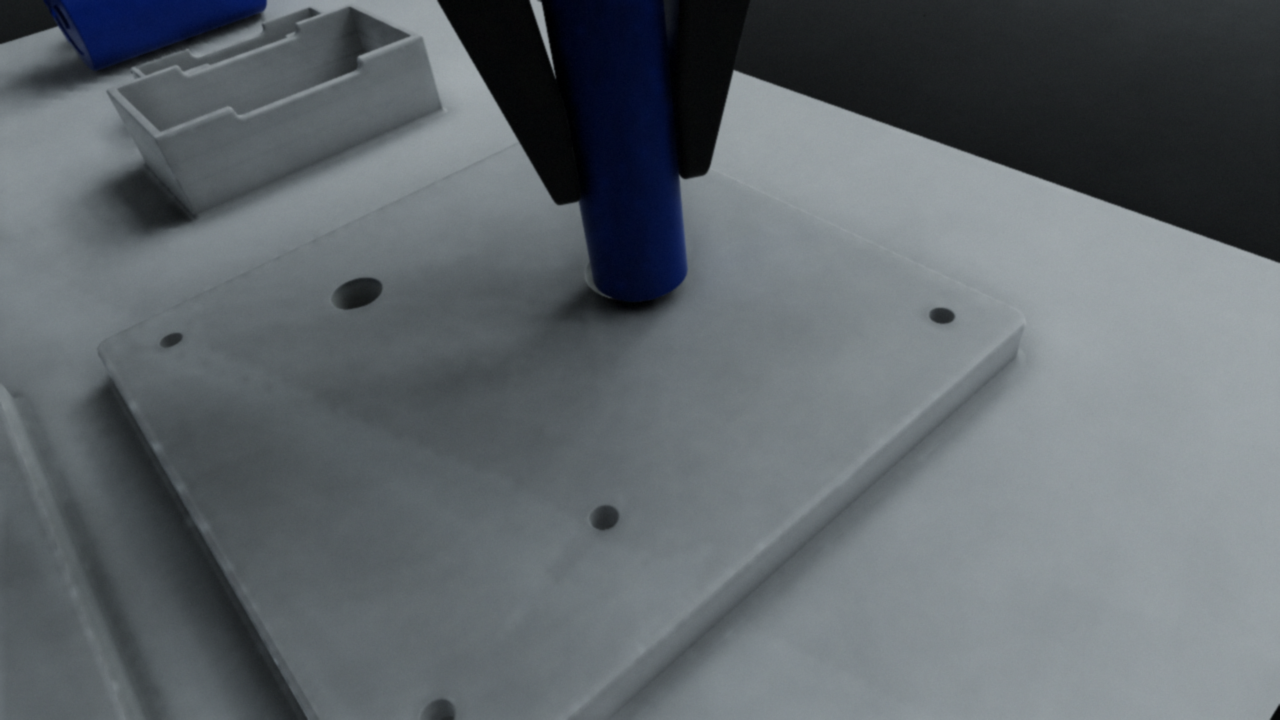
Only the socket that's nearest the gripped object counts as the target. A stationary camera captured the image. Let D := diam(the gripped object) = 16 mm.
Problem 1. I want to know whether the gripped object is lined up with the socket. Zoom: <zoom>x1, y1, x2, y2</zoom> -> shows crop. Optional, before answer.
<zoom>340, 0, 910, 570</zoom>
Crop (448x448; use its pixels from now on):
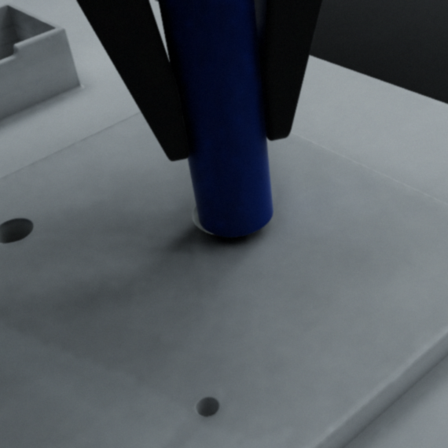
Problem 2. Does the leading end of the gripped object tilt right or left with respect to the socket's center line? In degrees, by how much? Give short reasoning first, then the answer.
Leading end at [236, 215]
30 mm back along its center line: [218, 83]
If it were straight, that would be at [219, 84]
The difference has a component of 1.4 px left
At about 5.43 px/mm, that's 1.4 / 5.43 = 0.3 mm
Its top leans asin(0.3 / 30) = 1° that way, so its leading end points right
=> right, 1°
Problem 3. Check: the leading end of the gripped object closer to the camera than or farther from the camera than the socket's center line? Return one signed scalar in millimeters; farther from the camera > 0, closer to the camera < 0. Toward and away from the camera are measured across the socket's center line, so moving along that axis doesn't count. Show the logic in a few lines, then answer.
Leading end at [236, 215], socket at [231, 210]
Gap along the axis ≈ 1.8 mm
Pushed straight in, it lands at [236, 221]
Its miss has a component of 11.7 px closer to the camera
Scale that way ≈ 2.74 px/mm
Offset = 11.7 / 2.74 = 4.3 mm
=> -4.3
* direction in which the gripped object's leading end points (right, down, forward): [0.11, 0.74, 0.66]
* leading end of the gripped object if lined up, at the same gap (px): [230, 204]
